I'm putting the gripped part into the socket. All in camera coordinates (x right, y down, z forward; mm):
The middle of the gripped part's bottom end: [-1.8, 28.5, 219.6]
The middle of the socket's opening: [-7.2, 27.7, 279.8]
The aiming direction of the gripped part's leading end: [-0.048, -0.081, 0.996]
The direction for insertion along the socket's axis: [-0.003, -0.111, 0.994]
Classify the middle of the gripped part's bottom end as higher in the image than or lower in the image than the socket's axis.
Higher

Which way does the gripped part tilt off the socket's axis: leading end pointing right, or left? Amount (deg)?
Left, 3°

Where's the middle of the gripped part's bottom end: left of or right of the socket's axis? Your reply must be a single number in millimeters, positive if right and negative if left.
+5.3

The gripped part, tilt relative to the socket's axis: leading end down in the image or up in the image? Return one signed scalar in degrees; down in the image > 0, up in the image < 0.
+2
